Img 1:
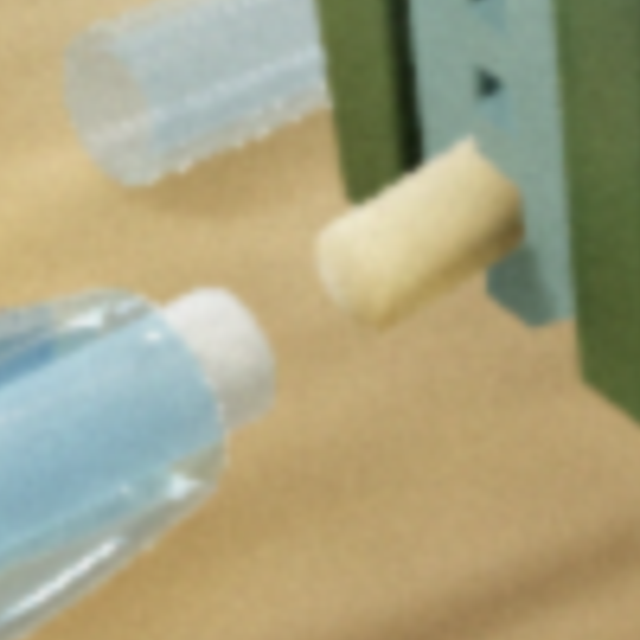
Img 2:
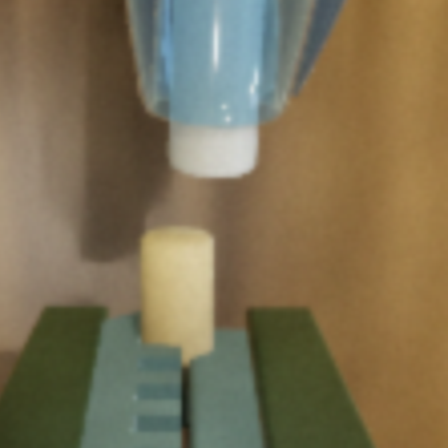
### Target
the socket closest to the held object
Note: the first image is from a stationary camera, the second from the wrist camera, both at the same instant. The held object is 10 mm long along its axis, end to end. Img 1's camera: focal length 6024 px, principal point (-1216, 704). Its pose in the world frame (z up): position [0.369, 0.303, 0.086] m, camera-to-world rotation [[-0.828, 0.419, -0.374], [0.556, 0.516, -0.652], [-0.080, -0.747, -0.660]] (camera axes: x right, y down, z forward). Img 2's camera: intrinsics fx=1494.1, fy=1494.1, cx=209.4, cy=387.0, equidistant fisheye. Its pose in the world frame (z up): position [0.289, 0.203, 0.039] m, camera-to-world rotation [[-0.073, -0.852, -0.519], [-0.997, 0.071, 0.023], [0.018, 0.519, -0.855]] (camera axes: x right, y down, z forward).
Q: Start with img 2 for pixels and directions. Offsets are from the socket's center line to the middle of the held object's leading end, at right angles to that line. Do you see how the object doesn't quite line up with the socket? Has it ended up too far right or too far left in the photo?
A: It's ended up too far left.
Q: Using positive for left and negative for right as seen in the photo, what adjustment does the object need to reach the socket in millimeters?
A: -1.6 mm
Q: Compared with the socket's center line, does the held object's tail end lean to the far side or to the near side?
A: near side
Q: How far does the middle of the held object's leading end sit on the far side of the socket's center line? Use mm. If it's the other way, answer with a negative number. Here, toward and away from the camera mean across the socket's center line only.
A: -2.2
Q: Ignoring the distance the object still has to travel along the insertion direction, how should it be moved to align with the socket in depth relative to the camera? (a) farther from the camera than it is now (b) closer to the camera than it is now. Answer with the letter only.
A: a
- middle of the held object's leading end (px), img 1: (349, 283)
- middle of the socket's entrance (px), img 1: (235, 351)
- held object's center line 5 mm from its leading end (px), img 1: (481, 200)
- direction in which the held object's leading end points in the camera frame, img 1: [-0.84, 0.51, -0.18]
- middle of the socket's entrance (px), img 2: (211, 164)
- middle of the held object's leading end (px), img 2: (177, 234)
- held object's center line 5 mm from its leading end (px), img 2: (176, 332)
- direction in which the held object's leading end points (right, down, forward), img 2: [0.01, -0.94, -0.34]
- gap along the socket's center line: 2.9 mm
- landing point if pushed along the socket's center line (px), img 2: (178, 177)
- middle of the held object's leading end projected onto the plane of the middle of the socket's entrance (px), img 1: (269, 324)
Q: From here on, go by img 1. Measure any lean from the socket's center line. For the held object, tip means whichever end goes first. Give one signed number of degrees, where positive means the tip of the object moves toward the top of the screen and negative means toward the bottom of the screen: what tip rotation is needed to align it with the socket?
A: 5
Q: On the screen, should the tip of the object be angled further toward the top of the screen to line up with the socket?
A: Yes
